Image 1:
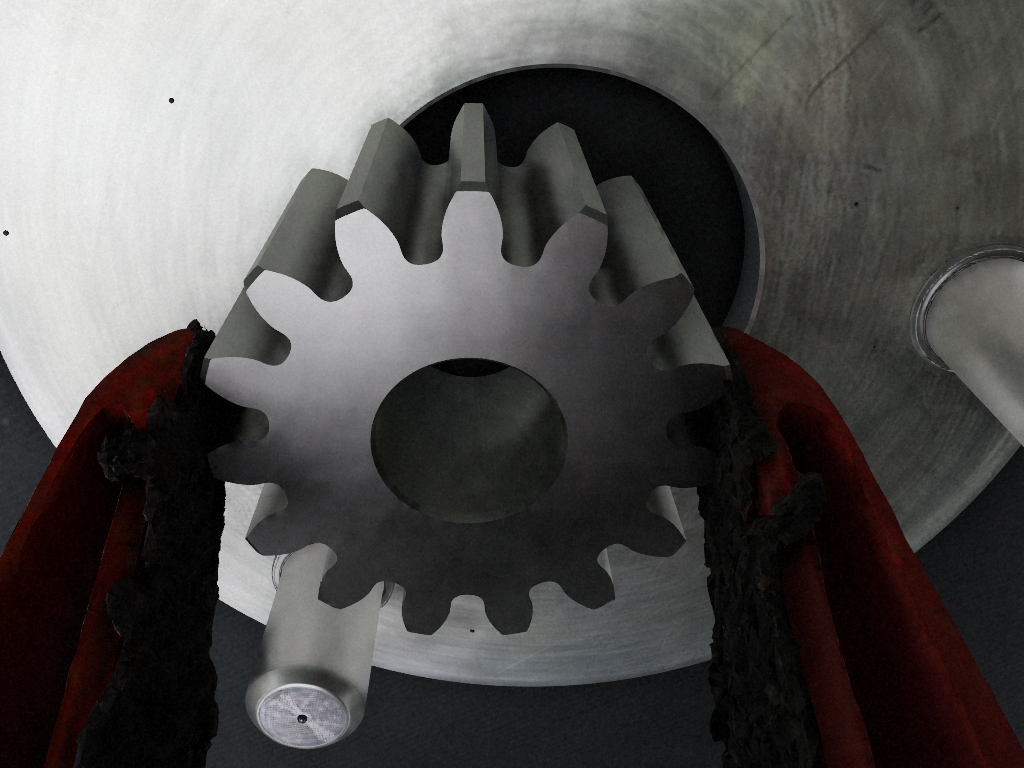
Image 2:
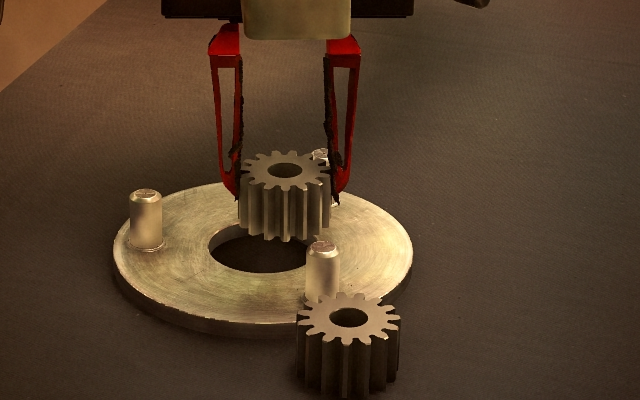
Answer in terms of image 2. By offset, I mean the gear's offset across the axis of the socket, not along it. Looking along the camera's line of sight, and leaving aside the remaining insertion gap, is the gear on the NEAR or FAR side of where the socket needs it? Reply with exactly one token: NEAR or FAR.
NEAR
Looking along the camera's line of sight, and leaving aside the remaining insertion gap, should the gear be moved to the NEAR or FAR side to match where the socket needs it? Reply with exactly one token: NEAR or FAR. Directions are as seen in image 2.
FAR
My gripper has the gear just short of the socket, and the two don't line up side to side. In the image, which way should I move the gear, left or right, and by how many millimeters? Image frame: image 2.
Left, 9.4 mm
